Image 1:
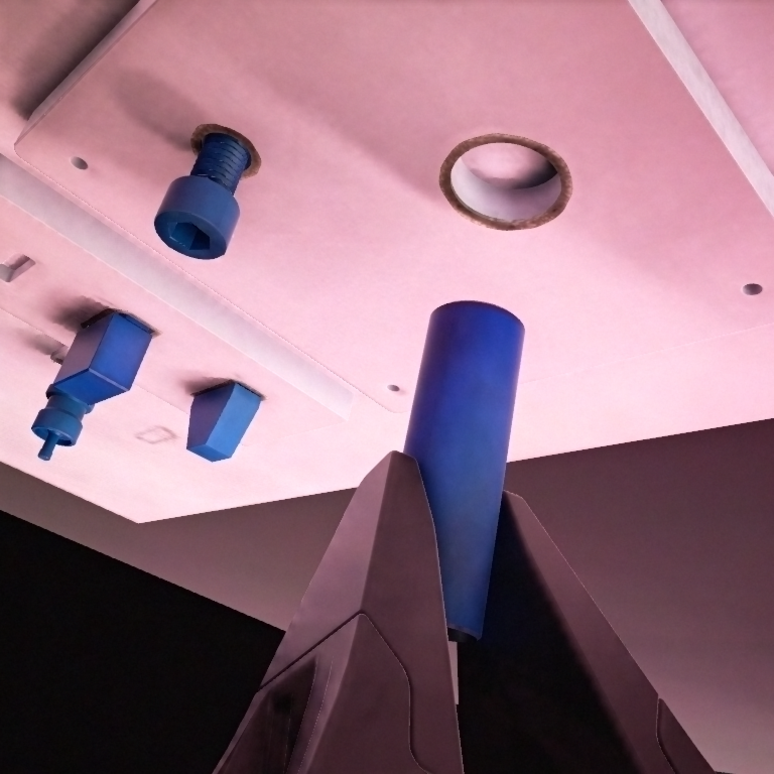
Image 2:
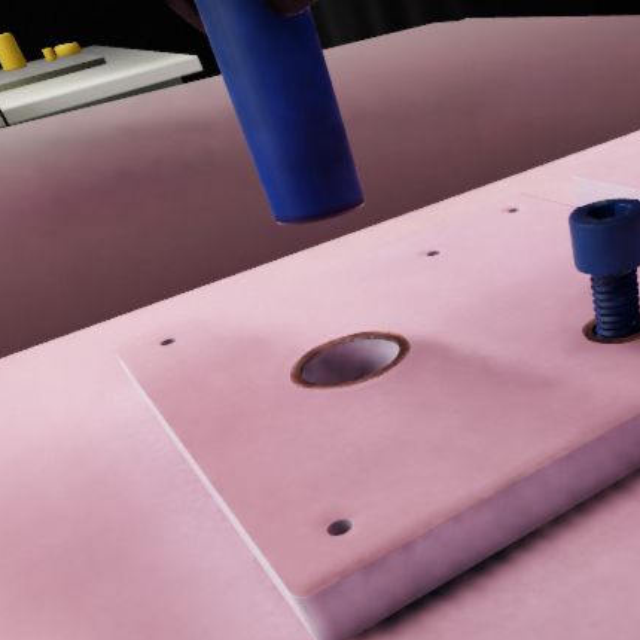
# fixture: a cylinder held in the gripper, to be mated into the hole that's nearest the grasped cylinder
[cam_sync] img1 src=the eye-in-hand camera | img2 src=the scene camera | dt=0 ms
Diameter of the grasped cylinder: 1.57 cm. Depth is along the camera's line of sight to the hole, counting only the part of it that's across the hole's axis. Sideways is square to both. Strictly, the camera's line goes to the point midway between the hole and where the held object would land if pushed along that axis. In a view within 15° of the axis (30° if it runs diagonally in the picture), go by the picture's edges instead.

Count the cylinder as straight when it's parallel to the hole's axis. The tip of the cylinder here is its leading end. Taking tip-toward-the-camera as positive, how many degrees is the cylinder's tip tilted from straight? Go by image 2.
4 degrees
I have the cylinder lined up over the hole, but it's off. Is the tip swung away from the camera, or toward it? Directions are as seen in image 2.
Toward the camera.
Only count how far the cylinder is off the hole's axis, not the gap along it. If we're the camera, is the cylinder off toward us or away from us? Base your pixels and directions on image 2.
away from us
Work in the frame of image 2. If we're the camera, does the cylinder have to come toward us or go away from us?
toward us
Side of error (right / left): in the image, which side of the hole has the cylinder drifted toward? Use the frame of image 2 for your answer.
Right
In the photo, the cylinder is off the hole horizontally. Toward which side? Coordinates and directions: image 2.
The right side
